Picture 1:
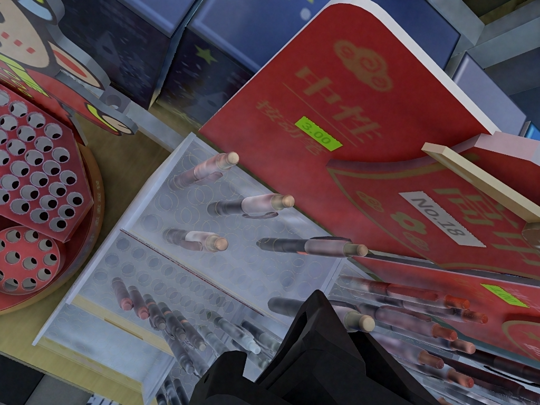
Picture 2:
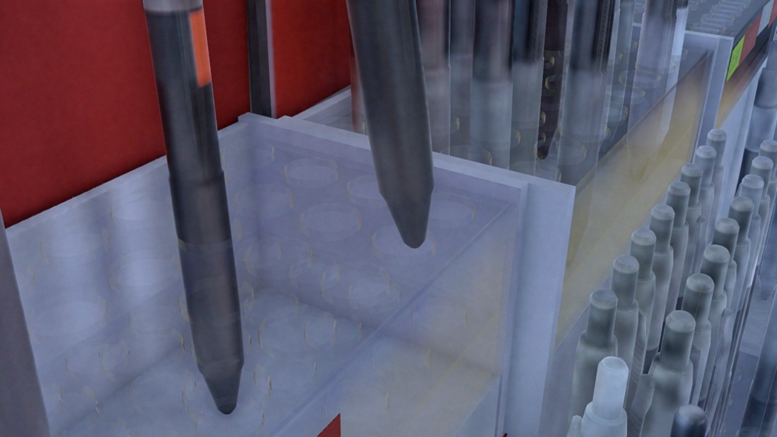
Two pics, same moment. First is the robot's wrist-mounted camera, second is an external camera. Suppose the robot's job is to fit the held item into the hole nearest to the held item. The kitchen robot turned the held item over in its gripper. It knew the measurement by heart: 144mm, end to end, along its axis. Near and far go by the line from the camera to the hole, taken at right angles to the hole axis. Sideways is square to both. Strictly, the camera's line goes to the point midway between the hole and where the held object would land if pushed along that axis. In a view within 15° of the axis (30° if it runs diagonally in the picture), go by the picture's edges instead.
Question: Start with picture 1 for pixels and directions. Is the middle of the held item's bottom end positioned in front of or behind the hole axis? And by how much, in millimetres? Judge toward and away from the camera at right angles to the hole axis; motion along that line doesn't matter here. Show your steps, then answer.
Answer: Picture 1: leading end at (269, 303), hole at (275, 299)
Picture 2: leading end at (415, 244), hole at (404, 240)
Let g be the gap along the axis, d the offset away from picture 1's camera, and s the offset downward in picture 1
s ≈ 4.2 mm
In picture 1 it looks -2.6 mm out along the axis: 0.43 g + 0.9 d - 0.01 s = -2.6
In picture 2 it looks -0.8 mm out along the axis: 0.86 g + 0.45 d - 0.22 s = -0.8
Solving: g = 2.2 mm, d = -3.9 mm
Final answer: In front, 3.9 mm
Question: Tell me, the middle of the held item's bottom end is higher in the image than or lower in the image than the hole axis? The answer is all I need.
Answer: Lower
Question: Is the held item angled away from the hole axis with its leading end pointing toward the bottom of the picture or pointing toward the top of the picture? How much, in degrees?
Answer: Down, 5°
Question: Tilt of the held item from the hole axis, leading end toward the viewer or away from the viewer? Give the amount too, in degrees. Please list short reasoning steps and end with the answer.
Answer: If it were straight, the held item would be seen about 25° from end-on
It's seen about 15° from end-on
Its tail end leans 25 - 15 = 10° toward the viewer, so its leading end points away from the viewer
Final answer: Away, 10°
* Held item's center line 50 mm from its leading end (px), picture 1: (291, 307)
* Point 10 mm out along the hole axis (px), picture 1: (281, 302)
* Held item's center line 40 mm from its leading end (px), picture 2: (387, 48)
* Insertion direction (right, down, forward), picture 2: [-0.03, 0.88, 0.48]
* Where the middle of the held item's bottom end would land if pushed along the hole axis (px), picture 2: (414, 254)
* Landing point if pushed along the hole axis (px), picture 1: (268, 302)
